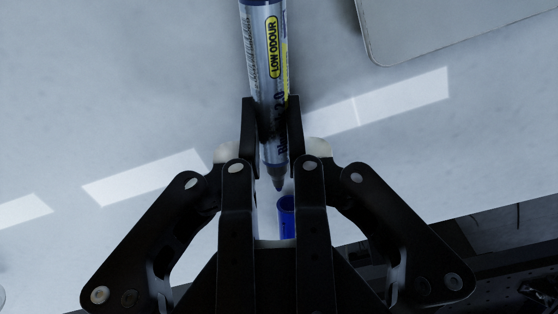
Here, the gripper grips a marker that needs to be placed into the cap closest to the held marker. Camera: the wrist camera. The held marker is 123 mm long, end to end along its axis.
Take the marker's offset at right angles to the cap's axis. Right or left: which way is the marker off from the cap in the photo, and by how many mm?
Left, 6.6 mm
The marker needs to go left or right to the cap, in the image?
Right
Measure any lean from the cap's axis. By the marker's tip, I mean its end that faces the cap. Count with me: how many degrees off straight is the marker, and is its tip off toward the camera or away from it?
7.7 degrees, away from the camera.
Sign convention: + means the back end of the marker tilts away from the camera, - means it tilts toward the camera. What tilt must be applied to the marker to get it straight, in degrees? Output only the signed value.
+7.7
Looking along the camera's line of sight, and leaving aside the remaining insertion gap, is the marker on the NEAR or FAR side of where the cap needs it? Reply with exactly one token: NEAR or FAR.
FAR
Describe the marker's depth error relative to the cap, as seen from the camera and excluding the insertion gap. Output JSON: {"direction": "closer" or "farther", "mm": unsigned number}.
{"direction": "farther", "mm": 2.5}
